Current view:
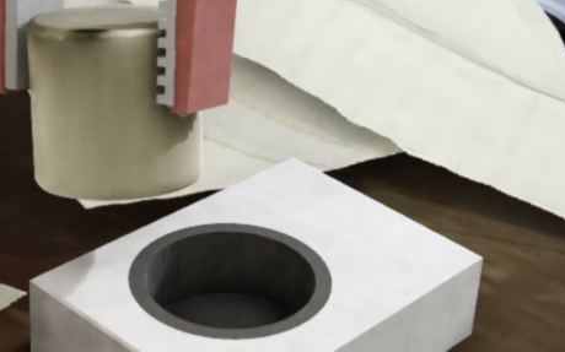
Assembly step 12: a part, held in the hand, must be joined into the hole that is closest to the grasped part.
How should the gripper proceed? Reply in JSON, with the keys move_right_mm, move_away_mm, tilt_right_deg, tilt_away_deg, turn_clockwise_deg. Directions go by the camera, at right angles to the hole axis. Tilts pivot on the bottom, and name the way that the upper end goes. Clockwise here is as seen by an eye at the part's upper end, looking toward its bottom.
{"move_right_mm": 25.9, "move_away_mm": -16.0, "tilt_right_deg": 4, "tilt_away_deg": -14, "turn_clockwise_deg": 0}
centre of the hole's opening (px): (231, 277)
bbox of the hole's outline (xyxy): [145, 231, 315, 328]
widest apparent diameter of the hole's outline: 171 px
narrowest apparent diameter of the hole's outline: 97 px
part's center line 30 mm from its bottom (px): (115, 50)
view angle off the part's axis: 74°
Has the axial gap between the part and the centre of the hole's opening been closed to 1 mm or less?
no
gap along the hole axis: 16.0 mm
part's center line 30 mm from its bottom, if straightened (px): (121, 61)
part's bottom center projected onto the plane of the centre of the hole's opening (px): (119, 236)
